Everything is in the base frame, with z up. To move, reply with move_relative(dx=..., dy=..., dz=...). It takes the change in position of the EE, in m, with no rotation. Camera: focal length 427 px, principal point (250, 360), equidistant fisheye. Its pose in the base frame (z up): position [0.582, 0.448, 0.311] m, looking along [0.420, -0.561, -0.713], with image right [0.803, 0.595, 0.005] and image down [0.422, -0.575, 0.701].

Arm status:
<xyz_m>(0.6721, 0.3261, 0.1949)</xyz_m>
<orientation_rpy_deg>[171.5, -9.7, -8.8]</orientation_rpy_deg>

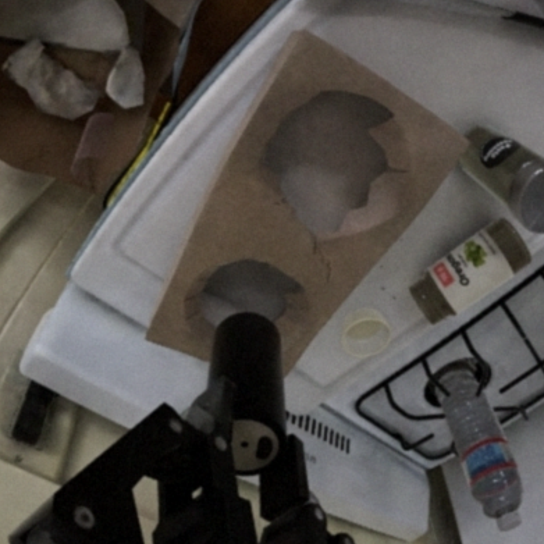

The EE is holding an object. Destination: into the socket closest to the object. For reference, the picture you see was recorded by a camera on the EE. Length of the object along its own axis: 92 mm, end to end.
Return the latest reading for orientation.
[171.5, -9.7, -8.8]
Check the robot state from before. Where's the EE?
(0.6721, 0.3261, 0.1949)
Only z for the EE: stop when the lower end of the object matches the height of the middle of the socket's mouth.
move_relative(dx=0.0000, dy=0.0000, dz=-0.0265)
